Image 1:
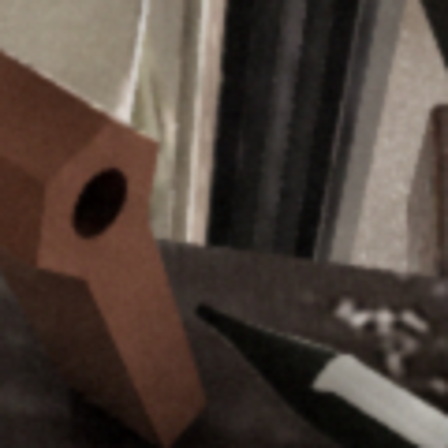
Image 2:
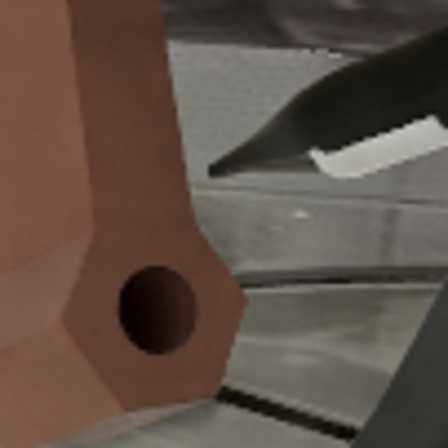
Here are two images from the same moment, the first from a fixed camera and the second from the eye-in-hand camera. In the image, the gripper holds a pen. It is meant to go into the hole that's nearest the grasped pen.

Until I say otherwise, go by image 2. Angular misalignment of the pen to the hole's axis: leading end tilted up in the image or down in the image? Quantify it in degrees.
Up, 4 degrees

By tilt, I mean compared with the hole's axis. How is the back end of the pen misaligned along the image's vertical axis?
Tilted down

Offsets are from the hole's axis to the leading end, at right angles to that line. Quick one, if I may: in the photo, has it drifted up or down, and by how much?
Up, 9.1 mm

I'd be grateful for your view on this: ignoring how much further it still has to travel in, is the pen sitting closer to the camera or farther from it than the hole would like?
farther

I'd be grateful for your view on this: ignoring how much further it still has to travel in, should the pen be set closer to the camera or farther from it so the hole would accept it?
closer
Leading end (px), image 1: (200, 309)
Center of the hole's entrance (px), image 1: (100, 204)
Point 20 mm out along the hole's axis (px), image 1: (249, 298)
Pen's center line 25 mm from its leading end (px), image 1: (383, 426)
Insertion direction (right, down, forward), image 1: [-0.80, -0.53, 0.29]
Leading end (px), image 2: (215, 170)
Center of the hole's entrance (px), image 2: (158, 309)
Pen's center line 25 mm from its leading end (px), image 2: (394, 103)
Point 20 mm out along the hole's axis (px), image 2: (285, 253)
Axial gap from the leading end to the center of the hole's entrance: 11.7 mm
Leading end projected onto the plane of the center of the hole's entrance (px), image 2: (145, 206)
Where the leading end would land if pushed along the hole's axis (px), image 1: (119, 257)

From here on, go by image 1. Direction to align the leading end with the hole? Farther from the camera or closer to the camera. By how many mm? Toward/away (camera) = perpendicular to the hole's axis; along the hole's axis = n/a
Closer, 8.8 mm

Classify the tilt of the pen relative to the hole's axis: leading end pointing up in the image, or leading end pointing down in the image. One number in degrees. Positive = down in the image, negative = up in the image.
0
